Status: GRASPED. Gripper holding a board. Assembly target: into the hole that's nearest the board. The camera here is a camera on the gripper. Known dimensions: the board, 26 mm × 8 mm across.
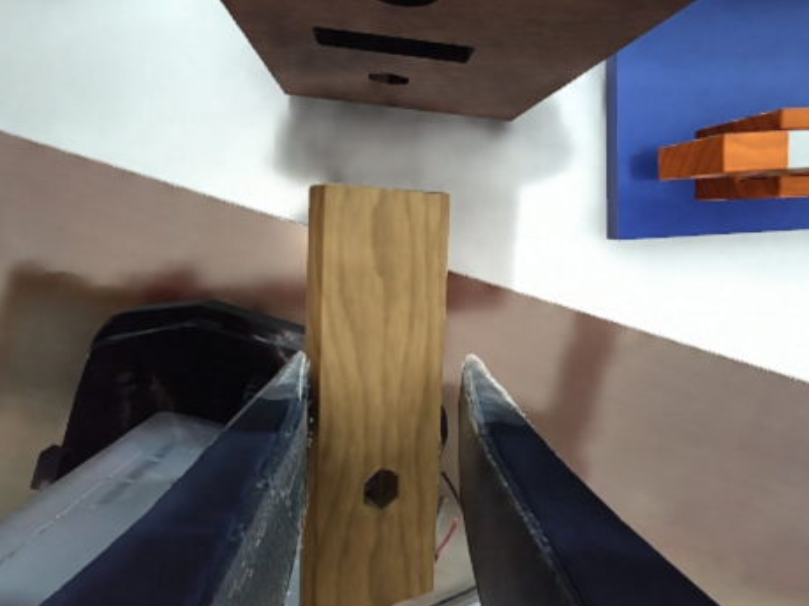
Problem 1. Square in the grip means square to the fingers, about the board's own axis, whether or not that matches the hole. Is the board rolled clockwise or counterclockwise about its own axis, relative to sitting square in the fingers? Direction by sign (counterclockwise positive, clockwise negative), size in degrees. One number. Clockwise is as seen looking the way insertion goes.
-27
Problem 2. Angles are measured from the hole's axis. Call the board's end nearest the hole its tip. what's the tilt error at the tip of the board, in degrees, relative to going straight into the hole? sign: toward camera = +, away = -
-2°
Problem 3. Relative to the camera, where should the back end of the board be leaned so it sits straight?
Away from the camera
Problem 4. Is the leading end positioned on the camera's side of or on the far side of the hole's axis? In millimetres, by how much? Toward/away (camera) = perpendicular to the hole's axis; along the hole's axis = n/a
far side, 0.3 mm
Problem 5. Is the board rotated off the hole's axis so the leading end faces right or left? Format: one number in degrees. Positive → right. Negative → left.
-4
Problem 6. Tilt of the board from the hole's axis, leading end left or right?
left
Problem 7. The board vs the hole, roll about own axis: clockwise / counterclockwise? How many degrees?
clockwise, 26°
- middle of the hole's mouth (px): [393, 45]
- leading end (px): [382, 189]
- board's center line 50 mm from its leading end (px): [373, 451]
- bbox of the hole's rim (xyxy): [311, 26, 476, 63]
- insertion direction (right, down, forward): [0.10, -0.99, -0.10]
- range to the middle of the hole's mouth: 11.0 cm
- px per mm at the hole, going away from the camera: 1.7
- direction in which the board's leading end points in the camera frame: [0.04, -1.00, -0.07]
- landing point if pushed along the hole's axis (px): [396, 46]
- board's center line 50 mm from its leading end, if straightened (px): [357, 446]
